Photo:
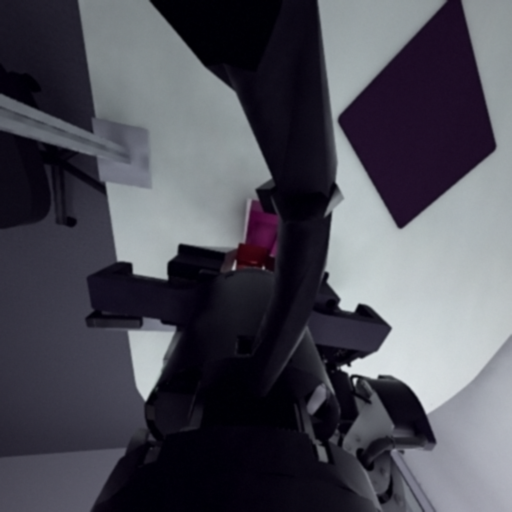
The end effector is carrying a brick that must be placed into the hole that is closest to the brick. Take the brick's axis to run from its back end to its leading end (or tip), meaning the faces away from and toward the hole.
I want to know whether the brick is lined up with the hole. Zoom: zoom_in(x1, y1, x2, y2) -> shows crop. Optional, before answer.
zoom_in(220, 180, 320, 280)
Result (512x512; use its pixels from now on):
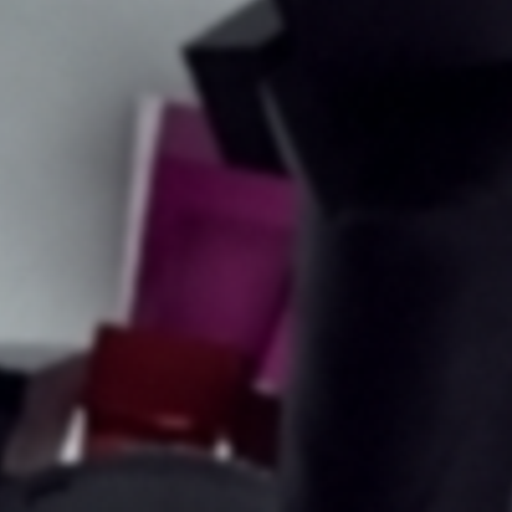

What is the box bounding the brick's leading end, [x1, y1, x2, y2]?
[88, 319, 242, 437]

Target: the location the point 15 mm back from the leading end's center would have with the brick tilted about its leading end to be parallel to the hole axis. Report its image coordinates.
[147, 437]

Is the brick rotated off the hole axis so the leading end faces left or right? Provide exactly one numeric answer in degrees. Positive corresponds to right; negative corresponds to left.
0.8

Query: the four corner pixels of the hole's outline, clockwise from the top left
[177, 206], [313, 231], [255, 392], [145, 372]

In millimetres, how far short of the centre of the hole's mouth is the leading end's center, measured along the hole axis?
31.0 mm

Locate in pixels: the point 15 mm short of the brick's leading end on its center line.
[146, 444]

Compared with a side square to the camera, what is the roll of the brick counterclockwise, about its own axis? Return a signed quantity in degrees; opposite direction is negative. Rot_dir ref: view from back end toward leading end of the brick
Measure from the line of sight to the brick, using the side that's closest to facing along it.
-2.4

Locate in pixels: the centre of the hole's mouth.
[220, 310]

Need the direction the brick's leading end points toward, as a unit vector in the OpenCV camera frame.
[0.13, -0.92, 0.38]

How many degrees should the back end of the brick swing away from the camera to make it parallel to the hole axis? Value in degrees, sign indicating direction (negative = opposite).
-15.4

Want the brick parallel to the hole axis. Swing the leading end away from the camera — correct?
yes

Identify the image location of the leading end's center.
[155, 387]

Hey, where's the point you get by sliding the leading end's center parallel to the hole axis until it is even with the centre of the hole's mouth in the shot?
[169, 297]
